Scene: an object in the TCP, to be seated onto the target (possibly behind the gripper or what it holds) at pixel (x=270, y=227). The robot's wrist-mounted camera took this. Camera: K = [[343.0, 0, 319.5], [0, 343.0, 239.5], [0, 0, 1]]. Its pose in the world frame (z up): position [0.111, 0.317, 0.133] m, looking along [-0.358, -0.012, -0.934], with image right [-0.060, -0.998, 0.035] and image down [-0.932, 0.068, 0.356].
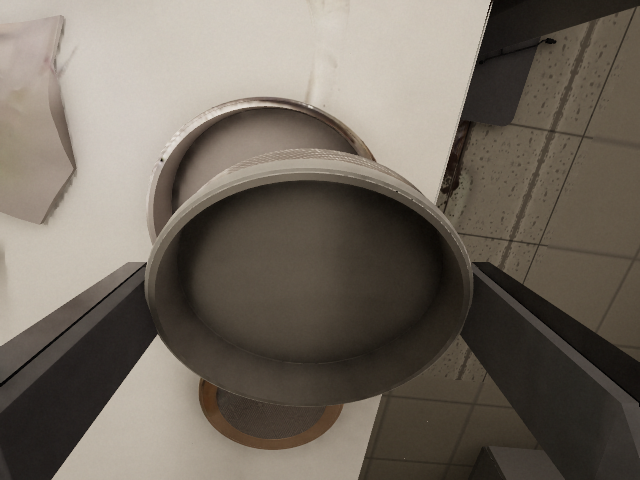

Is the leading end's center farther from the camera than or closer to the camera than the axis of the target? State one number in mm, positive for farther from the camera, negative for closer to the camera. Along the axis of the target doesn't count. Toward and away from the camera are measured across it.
6.2
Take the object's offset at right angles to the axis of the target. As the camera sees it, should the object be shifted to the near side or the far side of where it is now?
the near side
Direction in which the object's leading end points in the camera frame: [-0.03, -0.56, 0.83]
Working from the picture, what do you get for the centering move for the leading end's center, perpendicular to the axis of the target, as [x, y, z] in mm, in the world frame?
[8.5, 10.7, 0.0]
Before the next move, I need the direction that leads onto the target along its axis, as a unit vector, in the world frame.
[0.00, 0.00, -1.00]
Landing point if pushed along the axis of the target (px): (310, 252)
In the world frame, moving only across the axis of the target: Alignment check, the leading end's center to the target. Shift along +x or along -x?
+x
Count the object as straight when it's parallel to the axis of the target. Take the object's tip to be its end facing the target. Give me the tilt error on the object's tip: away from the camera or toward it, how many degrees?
Toward the camera, 13°
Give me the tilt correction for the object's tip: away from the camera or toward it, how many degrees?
Away from the camera, 13°
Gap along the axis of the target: 16.5 mm
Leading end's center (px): (311, 279)
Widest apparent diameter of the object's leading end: 277 px
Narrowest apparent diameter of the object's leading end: 216 px
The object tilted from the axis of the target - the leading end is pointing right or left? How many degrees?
1 degree left
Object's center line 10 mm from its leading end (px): (311, 308)
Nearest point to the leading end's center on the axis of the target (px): (263, 250)
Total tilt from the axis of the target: 13 degrees
